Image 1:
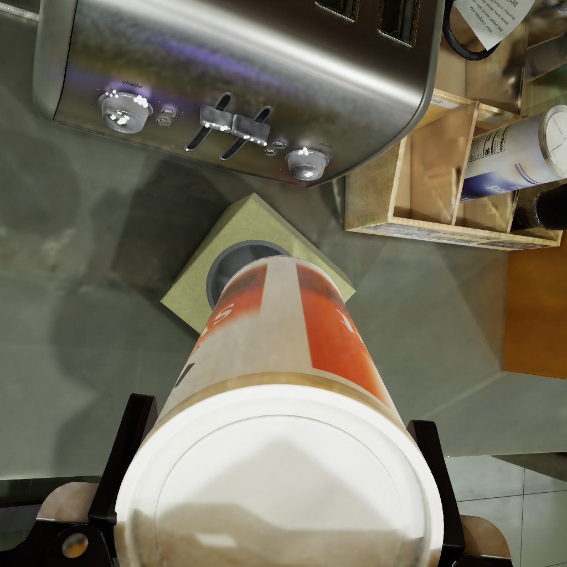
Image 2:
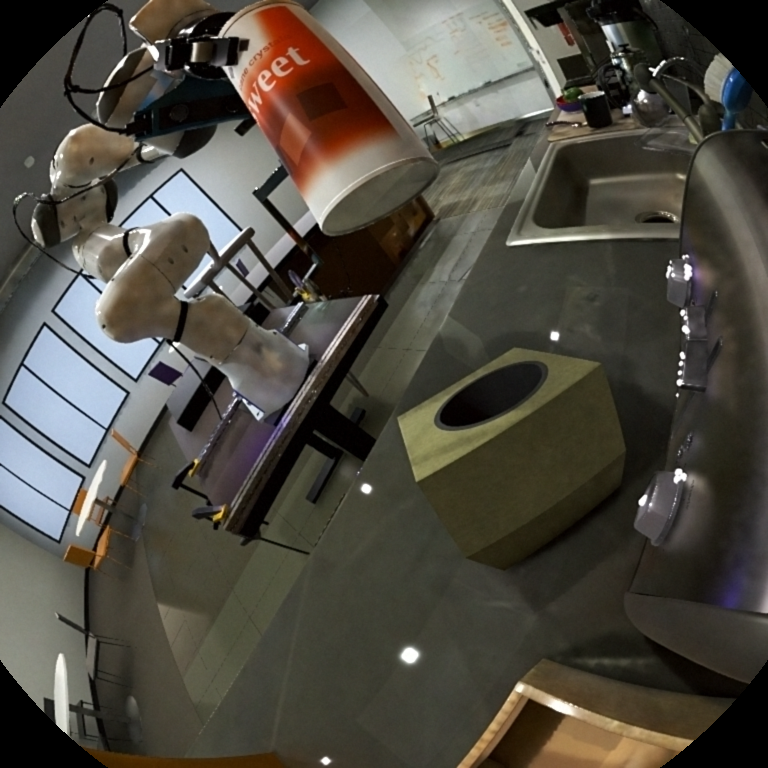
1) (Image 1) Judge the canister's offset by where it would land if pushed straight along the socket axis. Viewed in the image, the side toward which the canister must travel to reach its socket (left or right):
Left
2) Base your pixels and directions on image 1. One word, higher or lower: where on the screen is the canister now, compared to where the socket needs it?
higher
